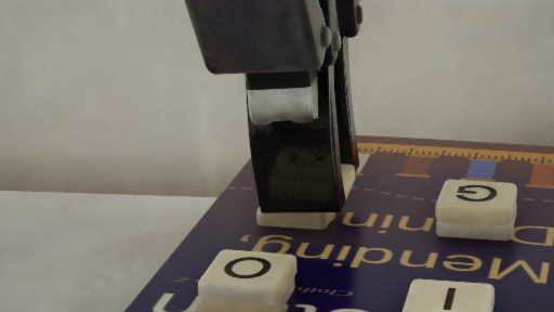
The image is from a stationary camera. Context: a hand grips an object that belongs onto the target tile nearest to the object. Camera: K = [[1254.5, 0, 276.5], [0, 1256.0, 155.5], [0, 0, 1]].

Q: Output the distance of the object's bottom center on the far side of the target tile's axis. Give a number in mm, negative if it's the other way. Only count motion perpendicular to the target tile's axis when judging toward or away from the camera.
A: -0.2
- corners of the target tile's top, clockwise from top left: x=272, y=184, x=340, y=188, x=325, y=215, x=254, y=210
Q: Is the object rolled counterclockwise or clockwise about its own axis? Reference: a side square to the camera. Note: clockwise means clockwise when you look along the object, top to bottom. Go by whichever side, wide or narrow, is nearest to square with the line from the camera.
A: clockwise
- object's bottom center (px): x=315, y=189
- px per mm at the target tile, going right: 3.7
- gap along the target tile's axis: 2.7 mm
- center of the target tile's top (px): x=298, y=199
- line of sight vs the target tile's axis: 68°
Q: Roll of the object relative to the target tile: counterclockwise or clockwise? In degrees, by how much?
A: counterclockwise, 2°
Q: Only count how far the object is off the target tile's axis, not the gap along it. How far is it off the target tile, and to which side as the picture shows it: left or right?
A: 4.8 mm to the right
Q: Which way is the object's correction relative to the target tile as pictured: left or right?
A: Left
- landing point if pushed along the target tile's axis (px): x=315, y=199
